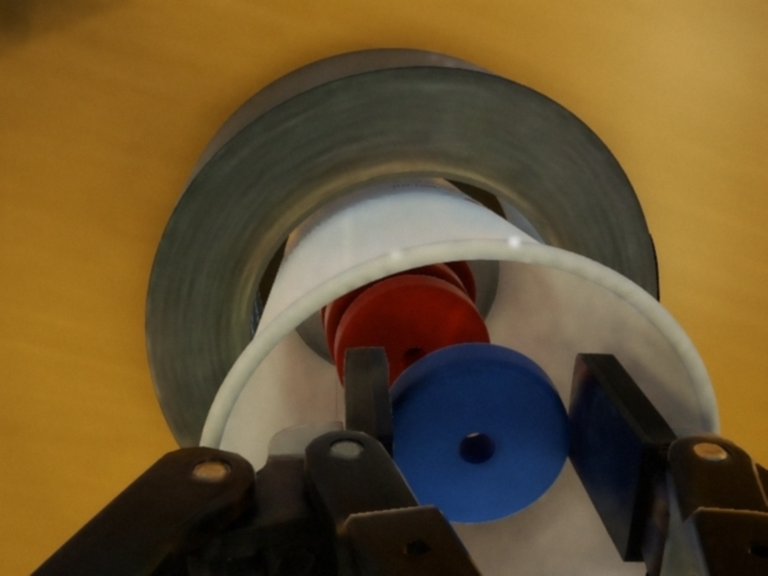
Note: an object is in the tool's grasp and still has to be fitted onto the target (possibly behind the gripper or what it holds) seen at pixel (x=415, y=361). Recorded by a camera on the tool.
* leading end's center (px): (469, 421)
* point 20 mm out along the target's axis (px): (430, 402)
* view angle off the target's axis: 27.8°
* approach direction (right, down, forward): [-0.12, -0.36, 0.92]
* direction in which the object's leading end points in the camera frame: [-0.05, -0.39, 0.92]
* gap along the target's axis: 31 mm
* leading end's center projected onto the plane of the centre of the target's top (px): (441, 353)
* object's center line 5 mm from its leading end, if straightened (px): (474, 434)

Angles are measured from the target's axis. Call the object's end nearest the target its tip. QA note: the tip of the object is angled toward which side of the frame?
Right

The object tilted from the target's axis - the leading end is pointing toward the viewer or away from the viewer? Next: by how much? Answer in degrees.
toward, 0.1°

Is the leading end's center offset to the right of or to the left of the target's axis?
right
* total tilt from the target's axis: 4.4°
